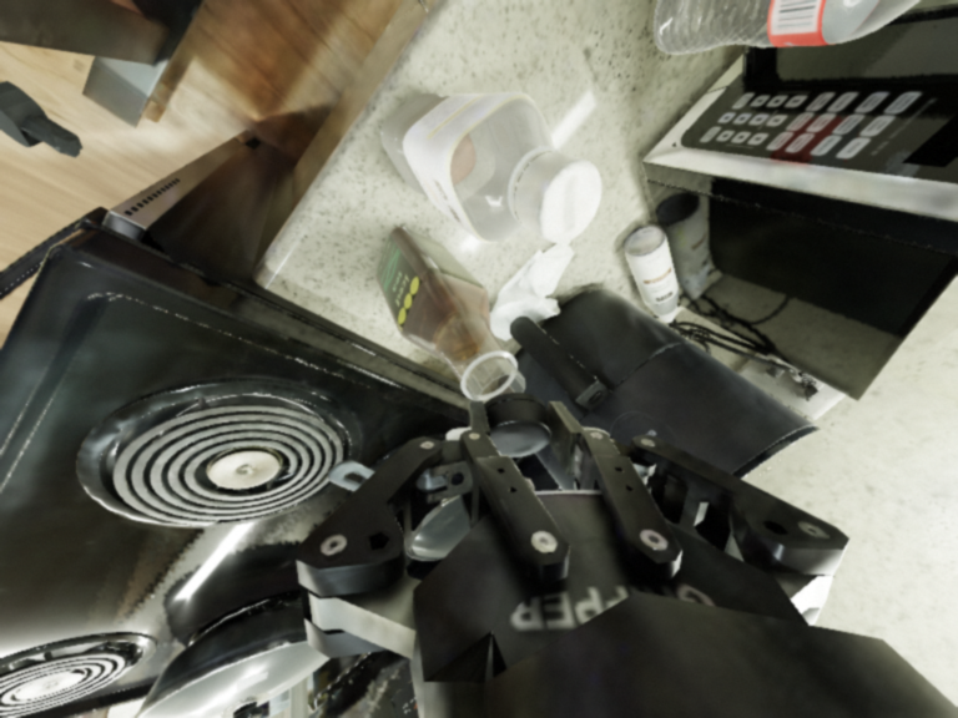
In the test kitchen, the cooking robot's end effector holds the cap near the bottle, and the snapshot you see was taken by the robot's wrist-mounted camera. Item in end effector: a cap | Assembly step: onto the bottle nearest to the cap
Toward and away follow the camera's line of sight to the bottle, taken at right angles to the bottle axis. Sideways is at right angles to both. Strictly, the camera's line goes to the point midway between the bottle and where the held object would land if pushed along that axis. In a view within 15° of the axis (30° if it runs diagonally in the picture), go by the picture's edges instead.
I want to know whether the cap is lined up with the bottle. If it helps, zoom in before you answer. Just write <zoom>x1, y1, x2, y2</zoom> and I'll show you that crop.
<zoom>430, 360, 560, 490</zoom>
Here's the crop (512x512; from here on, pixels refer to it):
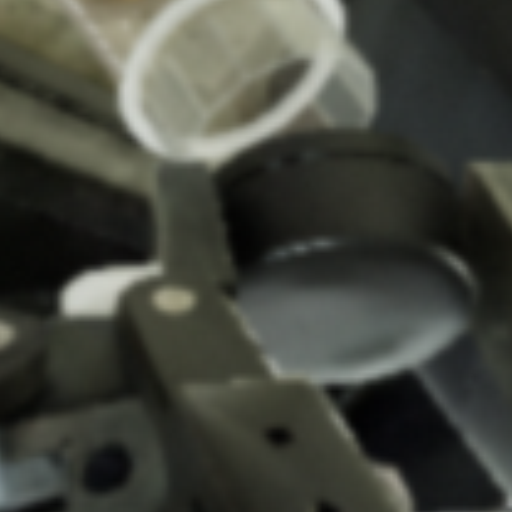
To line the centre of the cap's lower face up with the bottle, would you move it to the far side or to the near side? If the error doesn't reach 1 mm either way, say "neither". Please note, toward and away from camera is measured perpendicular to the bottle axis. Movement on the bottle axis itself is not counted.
near side
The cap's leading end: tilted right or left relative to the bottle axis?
right
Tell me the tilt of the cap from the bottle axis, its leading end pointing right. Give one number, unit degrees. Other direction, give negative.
21
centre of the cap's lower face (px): (322, 208)
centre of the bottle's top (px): (282, 135)
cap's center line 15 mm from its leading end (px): (336, 300)
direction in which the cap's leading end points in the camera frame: [-0.05, -0.70, 0.71]
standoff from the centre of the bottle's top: 13.1 mm
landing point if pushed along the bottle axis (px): (279, 147)
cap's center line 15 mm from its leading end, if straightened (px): (376, 287)
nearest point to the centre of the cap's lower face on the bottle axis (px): (325, 196)
